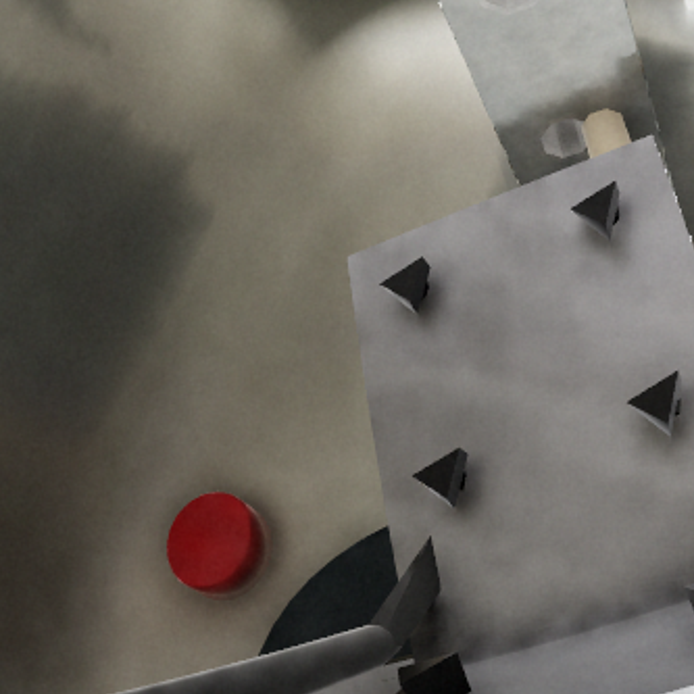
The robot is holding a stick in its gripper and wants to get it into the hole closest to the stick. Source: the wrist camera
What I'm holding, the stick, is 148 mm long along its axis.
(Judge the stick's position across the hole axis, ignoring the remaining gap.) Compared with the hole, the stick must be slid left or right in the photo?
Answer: Left

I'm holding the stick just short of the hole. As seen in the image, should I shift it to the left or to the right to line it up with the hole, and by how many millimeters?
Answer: To the left, 9 mm

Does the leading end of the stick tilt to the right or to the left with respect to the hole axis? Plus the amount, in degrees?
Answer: 0 degrees

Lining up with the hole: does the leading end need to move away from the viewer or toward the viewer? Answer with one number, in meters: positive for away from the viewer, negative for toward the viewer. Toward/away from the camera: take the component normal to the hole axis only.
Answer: 0.005

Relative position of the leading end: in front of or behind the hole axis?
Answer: In front
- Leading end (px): (602, 126)
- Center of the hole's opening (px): (567, 138)
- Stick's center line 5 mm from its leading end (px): (607, 140)
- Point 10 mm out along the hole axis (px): (574, 166)
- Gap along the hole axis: 0.005 m
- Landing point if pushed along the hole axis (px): (598, 113)
